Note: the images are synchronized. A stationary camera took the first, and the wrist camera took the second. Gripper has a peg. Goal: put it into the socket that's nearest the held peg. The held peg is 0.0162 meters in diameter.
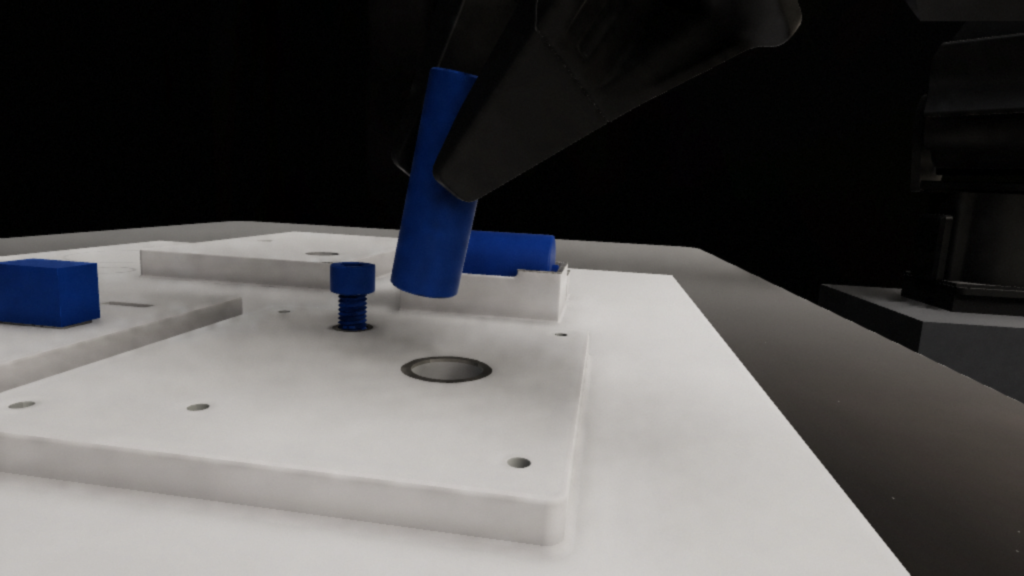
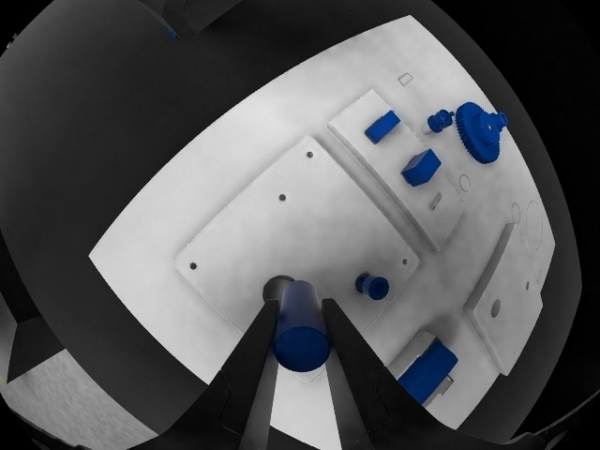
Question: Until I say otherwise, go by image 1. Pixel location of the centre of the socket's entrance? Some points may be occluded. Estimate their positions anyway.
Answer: (447, 368)
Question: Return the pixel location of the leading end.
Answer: (423, 287)
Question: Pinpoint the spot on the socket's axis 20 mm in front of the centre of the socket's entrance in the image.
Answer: (450, 285)
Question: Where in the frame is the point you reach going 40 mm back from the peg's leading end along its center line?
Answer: (458, 118)
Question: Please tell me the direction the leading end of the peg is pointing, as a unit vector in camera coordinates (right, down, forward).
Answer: [-0.23, 0.95, 0.23]
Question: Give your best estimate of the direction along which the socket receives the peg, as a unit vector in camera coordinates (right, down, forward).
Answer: [-0.05, 0.99, 0.16]
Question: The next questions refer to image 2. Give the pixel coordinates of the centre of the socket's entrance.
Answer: (281, 294)
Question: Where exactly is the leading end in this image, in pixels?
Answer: (299, 296)
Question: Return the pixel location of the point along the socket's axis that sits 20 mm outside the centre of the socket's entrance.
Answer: (286, 304)
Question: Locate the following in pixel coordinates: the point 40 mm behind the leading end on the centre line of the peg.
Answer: (301, 336)
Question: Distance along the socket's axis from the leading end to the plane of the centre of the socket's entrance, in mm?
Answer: 18.6 mm
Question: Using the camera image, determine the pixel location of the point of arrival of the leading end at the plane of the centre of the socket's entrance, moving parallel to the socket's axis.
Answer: (293, 288)
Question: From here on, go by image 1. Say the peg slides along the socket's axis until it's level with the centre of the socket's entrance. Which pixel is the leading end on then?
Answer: (422, 363)
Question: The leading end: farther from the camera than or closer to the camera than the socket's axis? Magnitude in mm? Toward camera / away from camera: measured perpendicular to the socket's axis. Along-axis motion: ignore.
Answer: farther, 4.2 mm
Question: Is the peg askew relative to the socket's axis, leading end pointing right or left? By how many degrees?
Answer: left, 10 degrees
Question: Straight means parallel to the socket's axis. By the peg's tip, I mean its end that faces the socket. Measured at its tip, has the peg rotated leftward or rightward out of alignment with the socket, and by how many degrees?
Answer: Leftward, 10°
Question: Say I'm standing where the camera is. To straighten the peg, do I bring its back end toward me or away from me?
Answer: Away
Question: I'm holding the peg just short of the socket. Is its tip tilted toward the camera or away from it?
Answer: Away from the camera.
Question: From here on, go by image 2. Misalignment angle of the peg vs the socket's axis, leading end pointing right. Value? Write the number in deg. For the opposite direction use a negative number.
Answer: 10
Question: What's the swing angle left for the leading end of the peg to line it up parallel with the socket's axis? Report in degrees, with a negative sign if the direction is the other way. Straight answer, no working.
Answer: 10
